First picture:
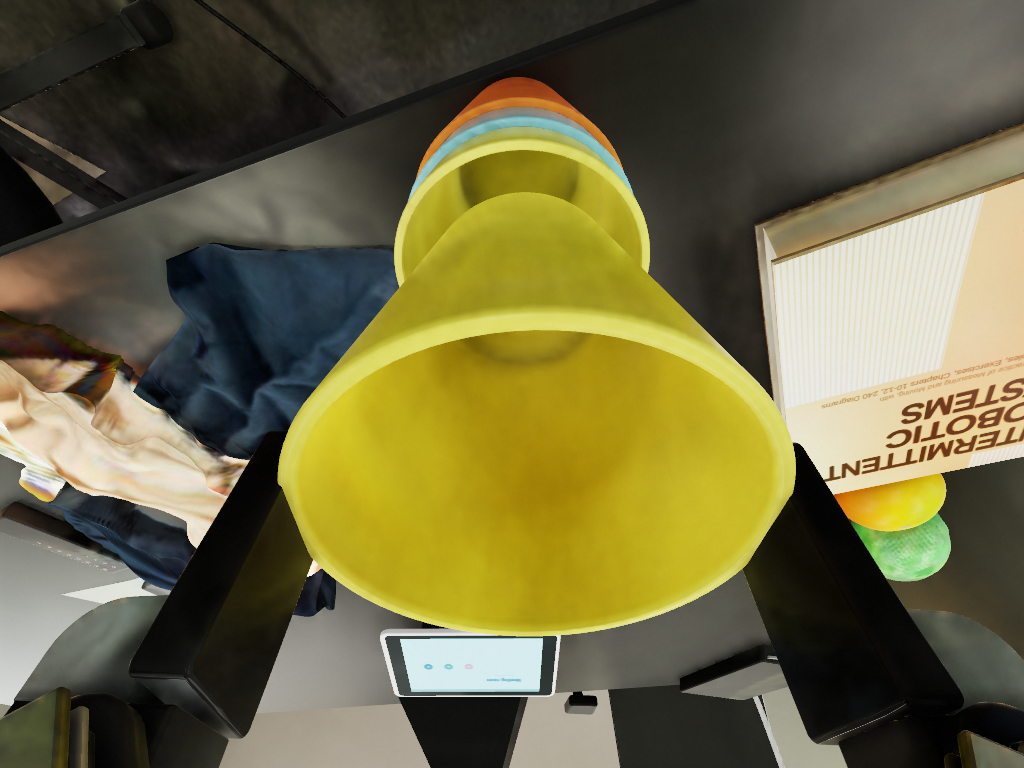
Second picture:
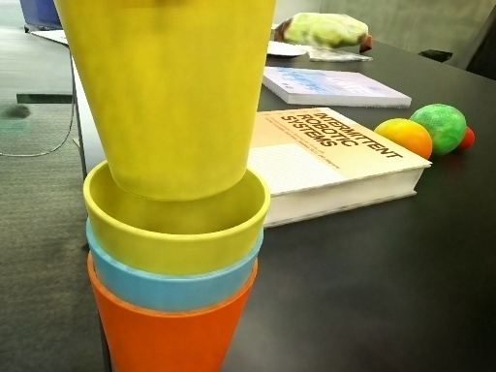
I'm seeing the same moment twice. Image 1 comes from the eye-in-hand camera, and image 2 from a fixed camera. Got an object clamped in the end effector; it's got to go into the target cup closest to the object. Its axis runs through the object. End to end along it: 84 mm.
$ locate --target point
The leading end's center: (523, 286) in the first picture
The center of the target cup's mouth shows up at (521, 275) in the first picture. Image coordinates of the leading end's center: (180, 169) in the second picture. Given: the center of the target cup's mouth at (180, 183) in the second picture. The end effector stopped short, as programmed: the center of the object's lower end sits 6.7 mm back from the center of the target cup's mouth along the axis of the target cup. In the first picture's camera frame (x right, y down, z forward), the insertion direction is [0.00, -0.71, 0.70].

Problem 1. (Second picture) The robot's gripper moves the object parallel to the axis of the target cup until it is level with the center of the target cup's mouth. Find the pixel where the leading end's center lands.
(180, 183)

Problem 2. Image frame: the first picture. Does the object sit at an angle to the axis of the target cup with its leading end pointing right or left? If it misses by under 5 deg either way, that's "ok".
ok

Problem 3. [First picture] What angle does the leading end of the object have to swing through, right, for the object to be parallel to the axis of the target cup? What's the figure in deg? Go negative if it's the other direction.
0

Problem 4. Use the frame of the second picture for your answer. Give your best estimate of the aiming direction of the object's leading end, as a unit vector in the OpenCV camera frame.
[-0.02, 0.87, 0.49]

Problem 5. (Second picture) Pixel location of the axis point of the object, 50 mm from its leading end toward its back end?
(172, 47)

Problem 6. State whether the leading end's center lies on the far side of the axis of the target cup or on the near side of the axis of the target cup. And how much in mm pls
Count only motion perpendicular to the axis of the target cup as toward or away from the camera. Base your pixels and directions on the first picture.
Near side, 0.4 mm

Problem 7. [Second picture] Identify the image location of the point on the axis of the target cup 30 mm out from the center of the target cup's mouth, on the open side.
(185, 118)

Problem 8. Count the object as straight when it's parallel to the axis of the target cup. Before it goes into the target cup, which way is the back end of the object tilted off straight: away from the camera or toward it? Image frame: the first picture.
The back end is tilted 7° toward the camera.

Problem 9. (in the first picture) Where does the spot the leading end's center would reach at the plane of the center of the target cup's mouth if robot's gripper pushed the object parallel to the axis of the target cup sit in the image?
(523, 274)

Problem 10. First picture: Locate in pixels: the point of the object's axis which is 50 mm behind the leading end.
(527, 392)

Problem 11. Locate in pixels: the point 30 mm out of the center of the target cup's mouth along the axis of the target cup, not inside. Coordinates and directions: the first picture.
(523, 337)

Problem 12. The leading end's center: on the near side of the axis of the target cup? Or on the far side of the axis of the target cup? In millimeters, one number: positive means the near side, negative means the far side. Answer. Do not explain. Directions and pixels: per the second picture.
-0.5

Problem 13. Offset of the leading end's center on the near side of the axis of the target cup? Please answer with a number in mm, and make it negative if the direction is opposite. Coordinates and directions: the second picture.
-0.5

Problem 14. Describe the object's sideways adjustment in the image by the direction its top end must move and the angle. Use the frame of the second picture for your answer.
Right, 7°

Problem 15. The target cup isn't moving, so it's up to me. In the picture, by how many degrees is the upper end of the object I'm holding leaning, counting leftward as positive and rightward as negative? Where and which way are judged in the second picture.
7°
